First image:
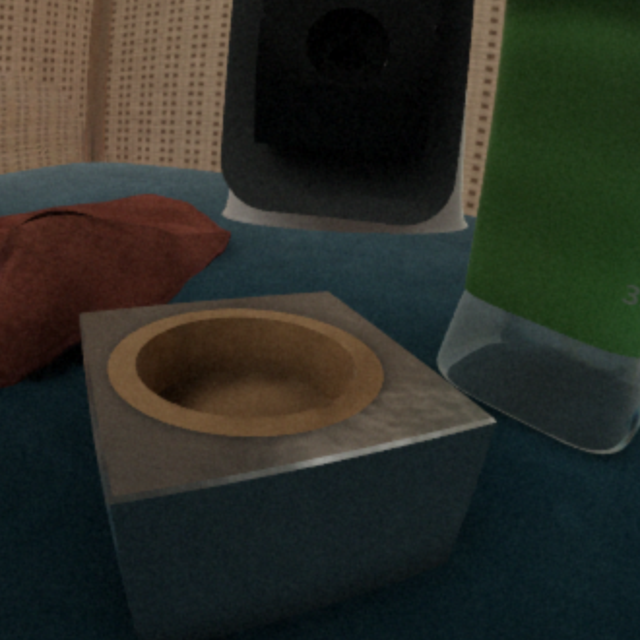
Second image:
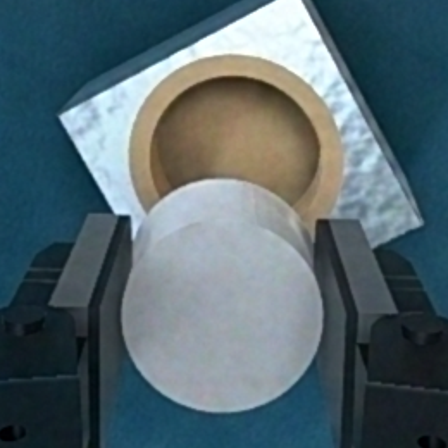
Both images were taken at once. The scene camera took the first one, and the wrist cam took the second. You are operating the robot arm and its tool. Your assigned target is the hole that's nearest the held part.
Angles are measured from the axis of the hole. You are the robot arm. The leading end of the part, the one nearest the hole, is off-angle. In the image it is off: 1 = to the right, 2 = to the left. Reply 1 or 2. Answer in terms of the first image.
1
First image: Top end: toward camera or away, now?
away
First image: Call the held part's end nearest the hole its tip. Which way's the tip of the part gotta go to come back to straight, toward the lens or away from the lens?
Away
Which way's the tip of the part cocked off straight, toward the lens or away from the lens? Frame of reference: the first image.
Toward
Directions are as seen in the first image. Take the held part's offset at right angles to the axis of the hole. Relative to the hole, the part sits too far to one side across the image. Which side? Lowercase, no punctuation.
right
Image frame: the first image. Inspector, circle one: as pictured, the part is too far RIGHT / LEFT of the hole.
Right
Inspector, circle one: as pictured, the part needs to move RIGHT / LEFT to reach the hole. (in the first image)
Left
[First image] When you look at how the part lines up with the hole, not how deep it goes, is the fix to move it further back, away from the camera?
Yes
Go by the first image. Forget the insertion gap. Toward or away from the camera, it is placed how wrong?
Too much toward the camera
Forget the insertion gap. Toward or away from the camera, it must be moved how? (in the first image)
Away from the camera
